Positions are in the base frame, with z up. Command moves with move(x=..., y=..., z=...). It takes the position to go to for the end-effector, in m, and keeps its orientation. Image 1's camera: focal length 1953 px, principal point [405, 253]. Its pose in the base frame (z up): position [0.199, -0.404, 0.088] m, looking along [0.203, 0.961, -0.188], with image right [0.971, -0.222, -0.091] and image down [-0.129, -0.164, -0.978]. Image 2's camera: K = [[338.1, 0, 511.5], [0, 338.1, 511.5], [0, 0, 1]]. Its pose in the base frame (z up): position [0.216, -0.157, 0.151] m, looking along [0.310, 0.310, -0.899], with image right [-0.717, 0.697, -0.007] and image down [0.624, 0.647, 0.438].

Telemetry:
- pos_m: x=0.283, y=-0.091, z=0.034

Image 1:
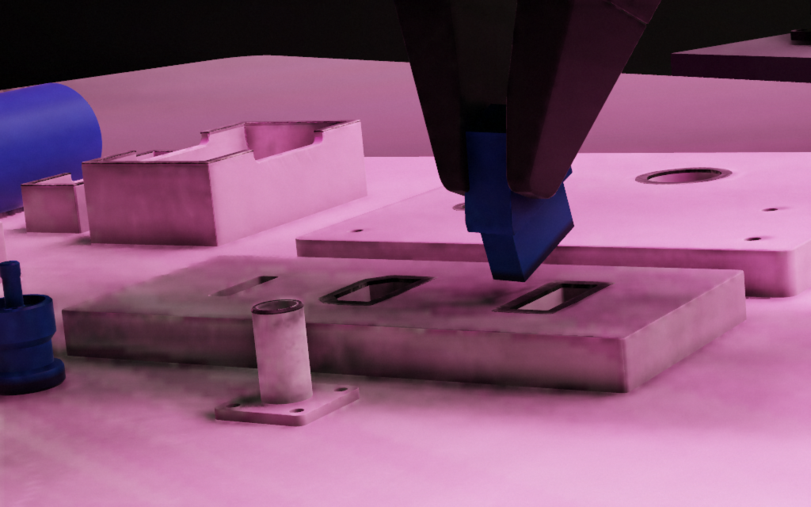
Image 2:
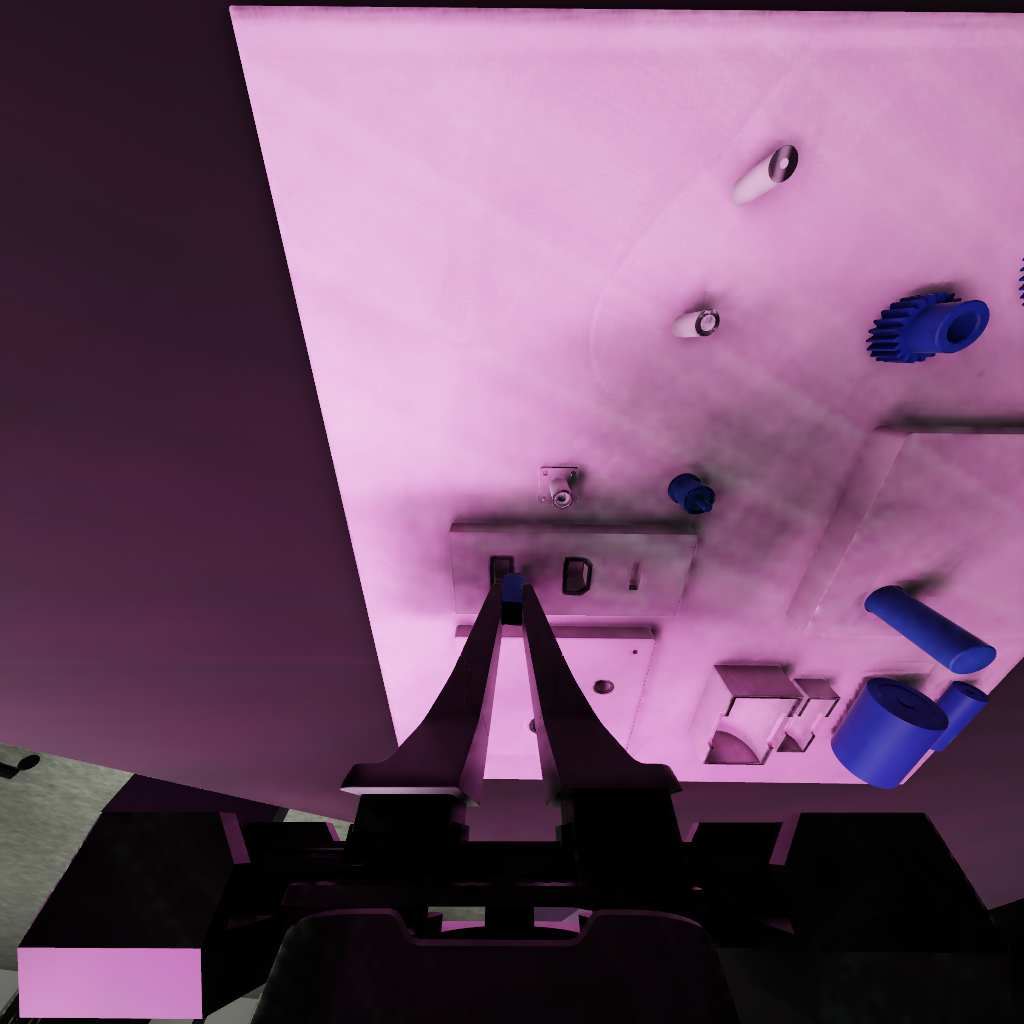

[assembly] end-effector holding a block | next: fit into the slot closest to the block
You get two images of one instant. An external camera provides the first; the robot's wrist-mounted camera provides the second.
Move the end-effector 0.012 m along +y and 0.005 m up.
move(x=0.283, y=-0.079, z=0.039)

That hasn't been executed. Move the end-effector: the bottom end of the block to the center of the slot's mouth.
move(x=0.284, y=-0.098, z=0.027)
